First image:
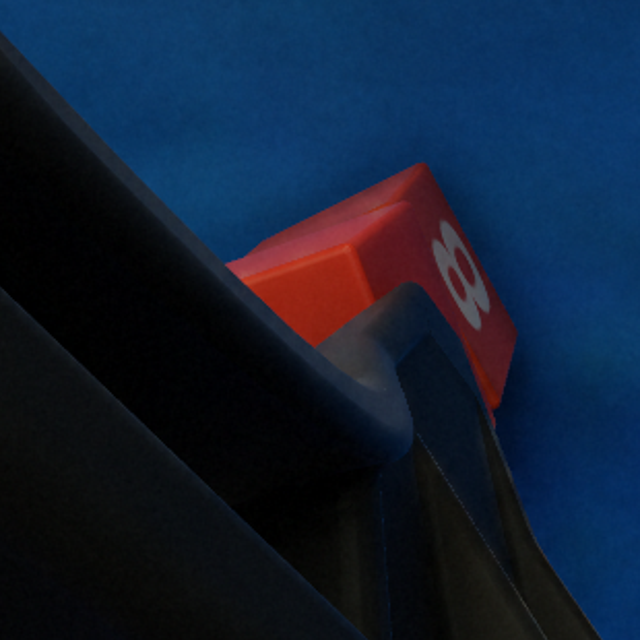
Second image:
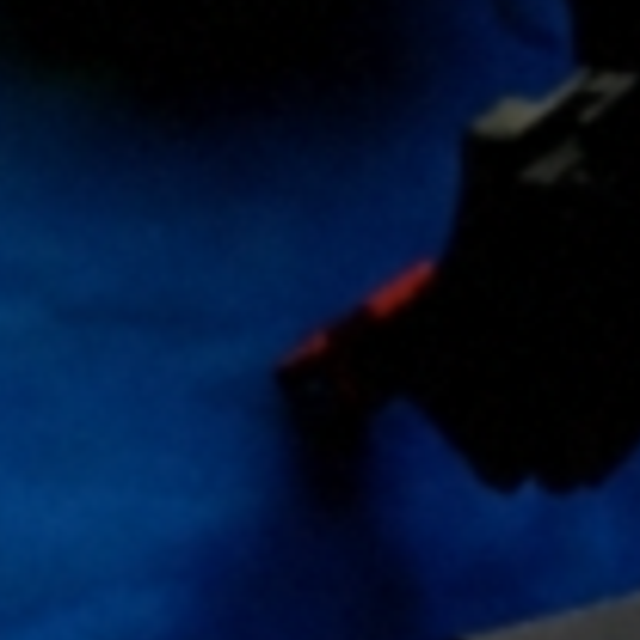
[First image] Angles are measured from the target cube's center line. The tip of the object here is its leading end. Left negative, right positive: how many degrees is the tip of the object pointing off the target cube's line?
3°
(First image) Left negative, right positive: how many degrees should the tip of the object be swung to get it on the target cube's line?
-3°
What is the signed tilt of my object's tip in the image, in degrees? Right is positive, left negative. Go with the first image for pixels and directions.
3°
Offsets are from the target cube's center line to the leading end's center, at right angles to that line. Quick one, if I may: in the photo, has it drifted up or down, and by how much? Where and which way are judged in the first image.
Up, 2.3 mm
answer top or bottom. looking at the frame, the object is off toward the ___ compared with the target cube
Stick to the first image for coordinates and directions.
top
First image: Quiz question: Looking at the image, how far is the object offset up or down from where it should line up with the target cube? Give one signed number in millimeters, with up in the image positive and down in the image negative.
+2.3 mm
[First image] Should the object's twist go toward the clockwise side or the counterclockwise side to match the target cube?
counterclockwise
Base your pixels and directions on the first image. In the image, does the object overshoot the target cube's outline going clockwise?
Yes.
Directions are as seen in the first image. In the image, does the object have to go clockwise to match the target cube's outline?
No.
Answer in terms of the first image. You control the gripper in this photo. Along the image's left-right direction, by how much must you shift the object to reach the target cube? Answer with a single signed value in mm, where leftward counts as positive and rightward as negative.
+1.0 mm
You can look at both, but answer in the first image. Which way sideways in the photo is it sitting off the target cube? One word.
right
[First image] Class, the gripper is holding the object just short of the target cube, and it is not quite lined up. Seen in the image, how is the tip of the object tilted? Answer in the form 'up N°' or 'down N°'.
down 4°
